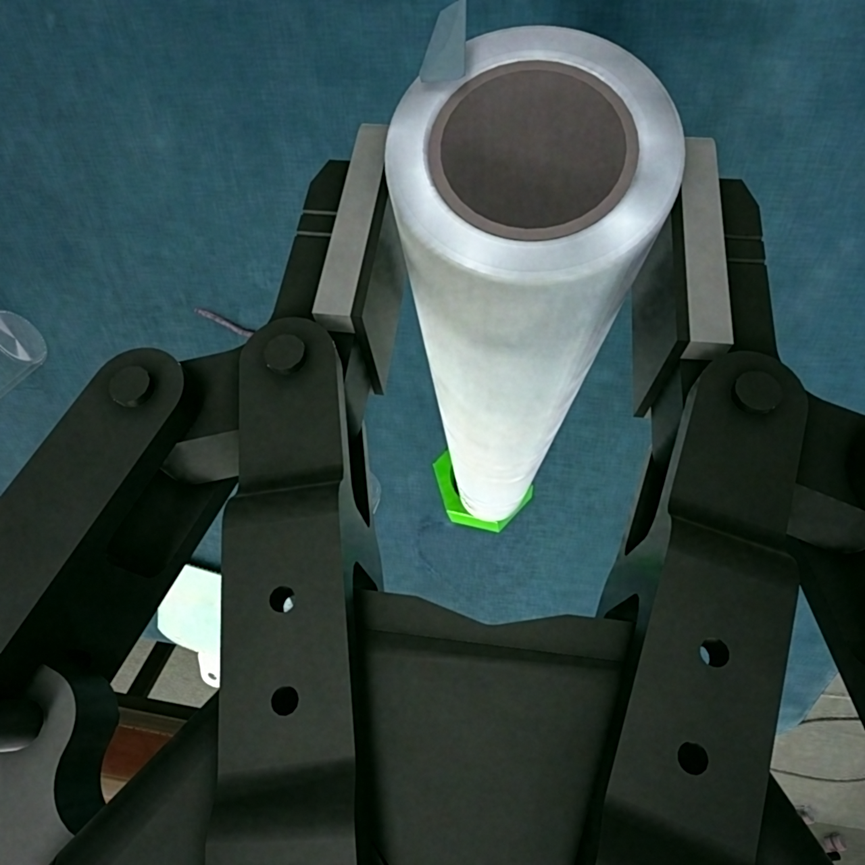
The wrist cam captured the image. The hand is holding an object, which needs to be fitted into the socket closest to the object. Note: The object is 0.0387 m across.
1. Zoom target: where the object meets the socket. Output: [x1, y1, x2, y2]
[390, 330, 590, 530]
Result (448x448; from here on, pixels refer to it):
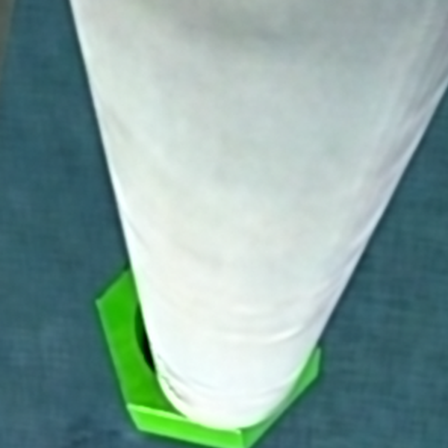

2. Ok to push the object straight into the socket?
No. Swing the object's tail end 3° to the left and 5° toward the top of the picture, pivoting on its leading end. Move the object 5 mm to the left and 11 mm toward the top of the picture. Then push it straight in.

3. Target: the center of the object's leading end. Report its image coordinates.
[226, 357]

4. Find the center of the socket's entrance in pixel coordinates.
[206, 323]

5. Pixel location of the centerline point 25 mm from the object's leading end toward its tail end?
[228, 343]

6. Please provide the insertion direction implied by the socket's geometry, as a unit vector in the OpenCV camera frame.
[0.12, 0.32, 0.94]

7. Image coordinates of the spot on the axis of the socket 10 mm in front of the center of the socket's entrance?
[204, 314]

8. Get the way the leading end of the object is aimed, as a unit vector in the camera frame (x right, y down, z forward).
[0.08, 0.24, 0.97]

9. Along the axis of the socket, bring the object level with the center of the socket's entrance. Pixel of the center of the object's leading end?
[227, 360]
